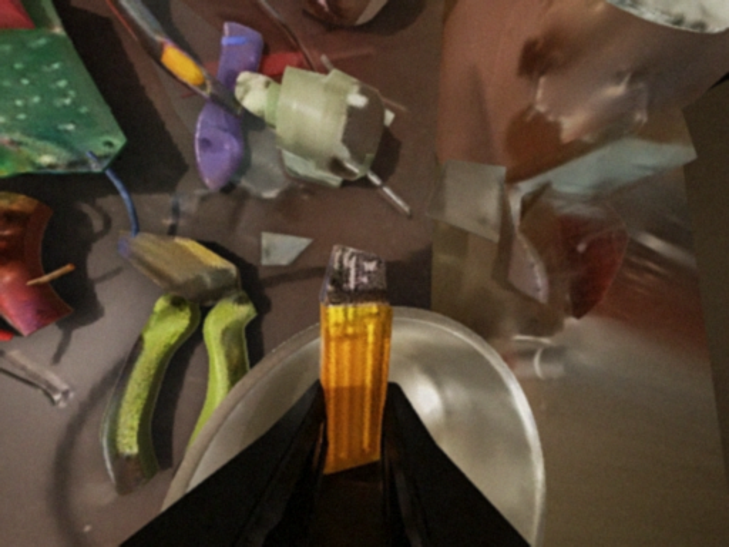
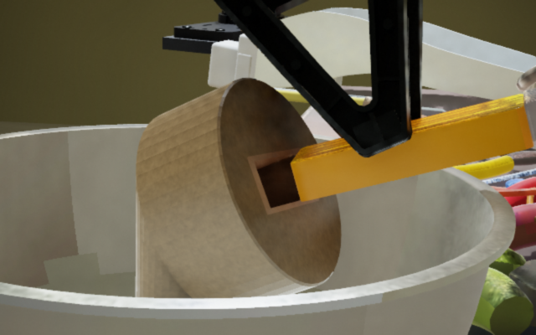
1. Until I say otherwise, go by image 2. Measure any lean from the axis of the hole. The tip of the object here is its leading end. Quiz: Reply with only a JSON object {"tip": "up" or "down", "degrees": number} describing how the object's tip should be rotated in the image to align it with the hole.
{"tip": "down", "degrees": 8}
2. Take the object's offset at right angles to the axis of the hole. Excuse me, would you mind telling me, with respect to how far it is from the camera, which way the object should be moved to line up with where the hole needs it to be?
Nearer the camera
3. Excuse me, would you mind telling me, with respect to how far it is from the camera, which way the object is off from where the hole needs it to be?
Too far from the camera
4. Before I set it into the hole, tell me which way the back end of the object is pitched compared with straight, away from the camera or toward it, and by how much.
Away from the camera by 12°
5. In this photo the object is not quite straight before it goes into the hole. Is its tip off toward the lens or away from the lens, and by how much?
Toward the lens, 12°
